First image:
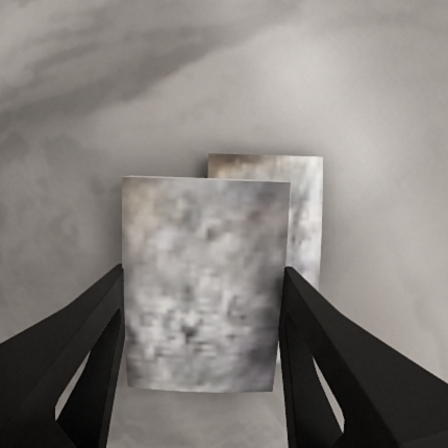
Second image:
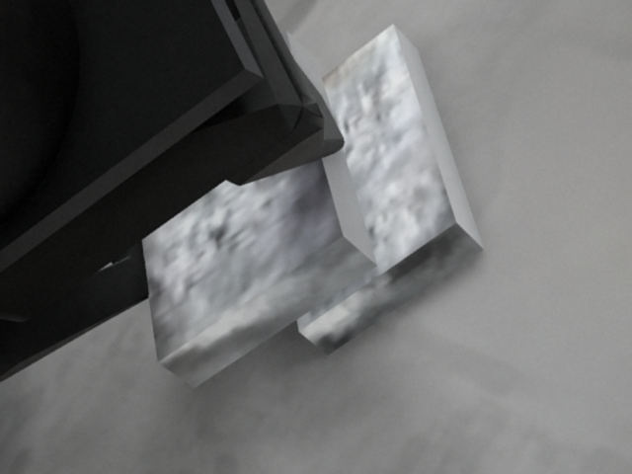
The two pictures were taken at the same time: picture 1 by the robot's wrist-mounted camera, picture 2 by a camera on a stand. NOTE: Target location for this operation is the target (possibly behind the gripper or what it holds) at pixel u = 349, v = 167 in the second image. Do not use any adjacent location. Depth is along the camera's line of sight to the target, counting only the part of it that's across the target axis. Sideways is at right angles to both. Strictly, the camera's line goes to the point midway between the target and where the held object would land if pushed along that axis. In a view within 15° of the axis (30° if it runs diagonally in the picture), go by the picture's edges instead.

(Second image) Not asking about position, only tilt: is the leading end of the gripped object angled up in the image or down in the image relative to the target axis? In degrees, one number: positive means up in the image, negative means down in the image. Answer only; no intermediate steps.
+1.0
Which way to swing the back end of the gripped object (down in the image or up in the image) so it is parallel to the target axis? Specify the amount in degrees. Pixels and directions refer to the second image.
1.0° up
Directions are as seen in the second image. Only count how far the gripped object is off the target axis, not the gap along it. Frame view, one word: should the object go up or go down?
up
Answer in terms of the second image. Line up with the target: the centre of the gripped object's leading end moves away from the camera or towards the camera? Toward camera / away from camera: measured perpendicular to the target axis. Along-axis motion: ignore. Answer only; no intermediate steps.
Towards
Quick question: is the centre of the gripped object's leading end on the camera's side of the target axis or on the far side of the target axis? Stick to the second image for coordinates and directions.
Far side
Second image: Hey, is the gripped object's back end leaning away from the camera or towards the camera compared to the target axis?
Towards
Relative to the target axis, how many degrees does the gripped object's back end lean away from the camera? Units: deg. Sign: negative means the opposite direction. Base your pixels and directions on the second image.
-5.1
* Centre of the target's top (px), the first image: (264, 265)
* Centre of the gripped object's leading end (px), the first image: (203, 284)
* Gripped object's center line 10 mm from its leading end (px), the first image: (202, 295)
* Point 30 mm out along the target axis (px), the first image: (278, 284)
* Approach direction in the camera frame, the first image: [0.00, 0.06, 1.00]
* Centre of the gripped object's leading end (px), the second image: (258, 215)
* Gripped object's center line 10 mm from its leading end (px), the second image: (231, 192)
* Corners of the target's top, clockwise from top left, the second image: (261, 122), (394, 22), (458, 222), (297, 333)
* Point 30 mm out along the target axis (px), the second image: (266, 87)
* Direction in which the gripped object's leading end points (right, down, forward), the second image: [0.60, 0.51, 0.62]
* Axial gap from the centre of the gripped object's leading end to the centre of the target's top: 7.8 mm
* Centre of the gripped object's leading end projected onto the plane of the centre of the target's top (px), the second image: (280, 234)
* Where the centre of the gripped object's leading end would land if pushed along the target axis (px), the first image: (203, 279)
